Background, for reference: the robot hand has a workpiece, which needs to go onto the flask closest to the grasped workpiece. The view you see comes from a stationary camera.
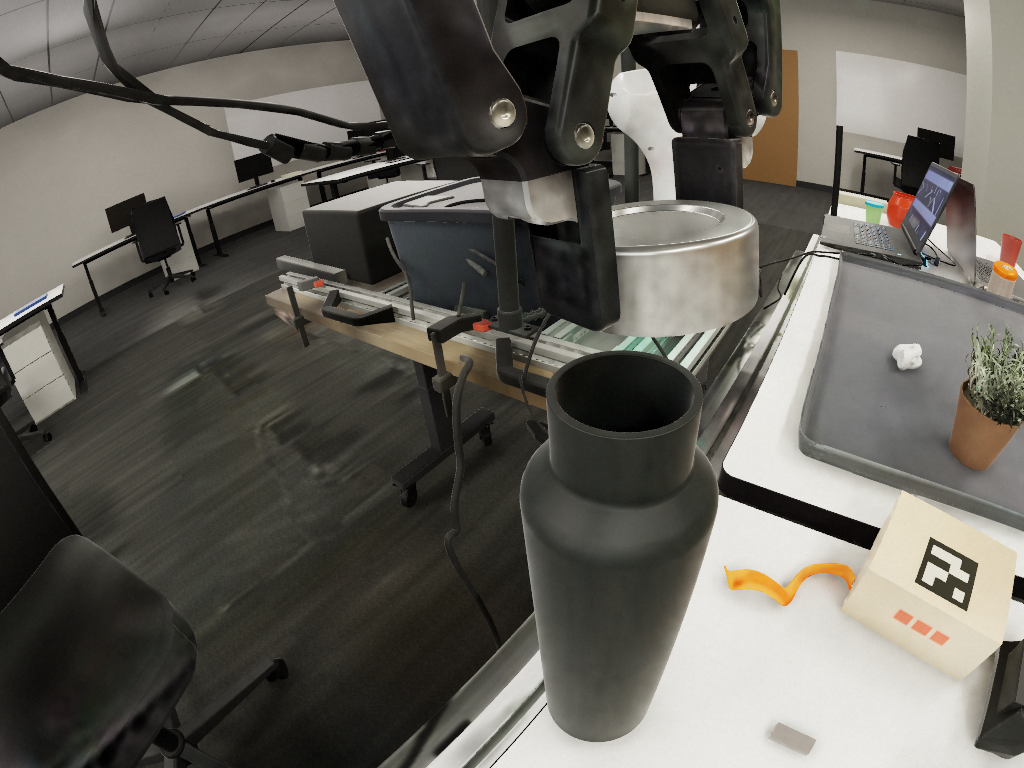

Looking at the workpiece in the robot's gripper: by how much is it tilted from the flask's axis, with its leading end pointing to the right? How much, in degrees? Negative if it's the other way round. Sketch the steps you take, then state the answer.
Leading end at (659, 293)
20 mm back along its center line: (653, 225)
If it were straight, that would be at (660, 225)
The difference has a component of 7.0 px to the left
At about 3.68 px/mm, that's 7.0 / 3.68 = 1.9 mm
Its tail end leans asin(1.9 / 20) = 5° that way, so its leading end points to the right
=> +5

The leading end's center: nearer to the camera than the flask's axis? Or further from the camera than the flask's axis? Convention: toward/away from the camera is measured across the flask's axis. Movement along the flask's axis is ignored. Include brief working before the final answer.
Leading end at (659, 293), flask at (624, 388)
Gap along the axis ≈ 28.8 mm
Pushed straight on, it lands at (655, 379)
Its miss has a component of 10.3 px further from the camera
Scale that way ≈ 1.76 px/mm
Offset = 10.3 / 1.76 = 5.9 mm
=> further

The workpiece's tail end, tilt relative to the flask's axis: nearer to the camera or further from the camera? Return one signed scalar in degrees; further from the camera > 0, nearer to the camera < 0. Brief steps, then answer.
If it were straight, the workpiece would be seen about 68° from end-on
It's seen about 68° from end-on
Its tail end leans 68 - 68 = 0°
=> 0

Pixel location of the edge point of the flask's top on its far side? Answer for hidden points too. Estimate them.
(628, 349)

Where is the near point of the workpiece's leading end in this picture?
(661, 338)

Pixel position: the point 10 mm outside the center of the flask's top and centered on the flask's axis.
(625, 359)

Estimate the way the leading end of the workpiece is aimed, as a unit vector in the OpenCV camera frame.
[0.19, 0.85, 0.50]

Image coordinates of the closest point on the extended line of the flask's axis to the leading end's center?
(626, 300)
